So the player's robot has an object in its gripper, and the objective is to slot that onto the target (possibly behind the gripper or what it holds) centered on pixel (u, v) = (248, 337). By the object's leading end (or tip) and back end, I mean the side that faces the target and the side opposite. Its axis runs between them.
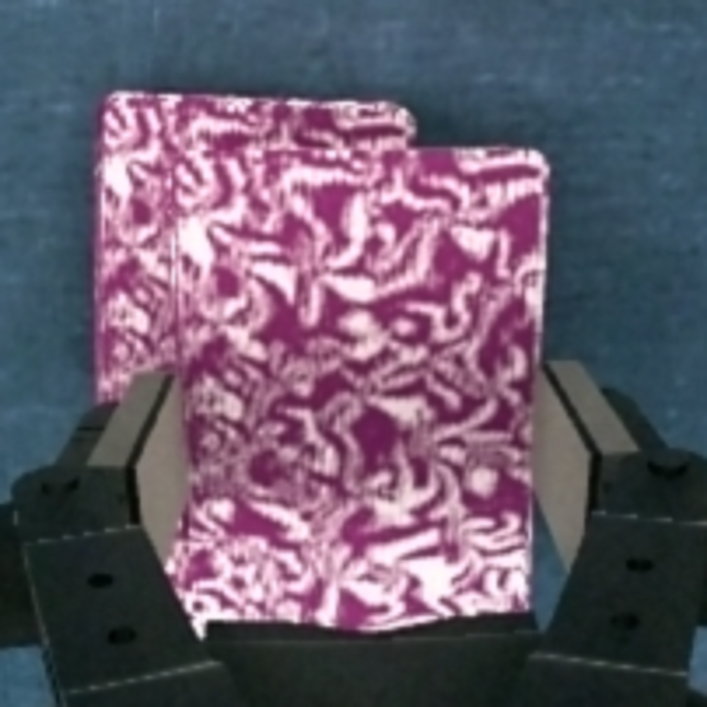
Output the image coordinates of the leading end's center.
(358, 420)
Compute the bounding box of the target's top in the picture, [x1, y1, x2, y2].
[94, 90, 422, 558]
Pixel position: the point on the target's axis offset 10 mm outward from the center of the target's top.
(243, 351)
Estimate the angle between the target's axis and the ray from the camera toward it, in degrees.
14.9
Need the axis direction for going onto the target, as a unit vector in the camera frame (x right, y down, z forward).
[0.01, -0.06, 1.00]
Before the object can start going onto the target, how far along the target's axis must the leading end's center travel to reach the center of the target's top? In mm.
Can't tell exactly when looking along the axis: about 11 to 30 mm. A look from the side would settle it.
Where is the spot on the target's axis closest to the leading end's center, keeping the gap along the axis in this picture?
(236, 372)
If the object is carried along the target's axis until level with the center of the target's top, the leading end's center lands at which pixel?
(355, 379)
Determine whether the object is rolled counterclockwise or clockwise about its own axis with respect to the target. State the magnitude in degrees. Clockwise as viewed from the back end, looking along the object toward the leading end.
4.2° counterclockwise
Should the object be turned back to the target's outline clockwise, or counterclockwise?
clockwise
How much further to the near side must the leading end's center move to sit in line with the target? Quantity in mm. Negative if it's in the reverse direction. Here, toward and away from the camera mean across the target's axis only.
6.1
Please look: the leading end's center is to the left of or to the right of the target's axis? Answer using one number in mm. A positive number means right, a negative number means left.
20.6
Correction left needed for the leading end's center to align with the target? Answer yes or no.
yes
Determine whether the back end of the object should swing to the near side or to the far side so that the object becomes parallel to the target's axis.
near side
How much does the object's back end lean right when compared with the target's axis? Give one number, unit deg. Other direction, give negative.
0.7
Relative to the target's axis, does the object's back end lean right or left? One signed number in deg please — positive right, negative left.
0.7
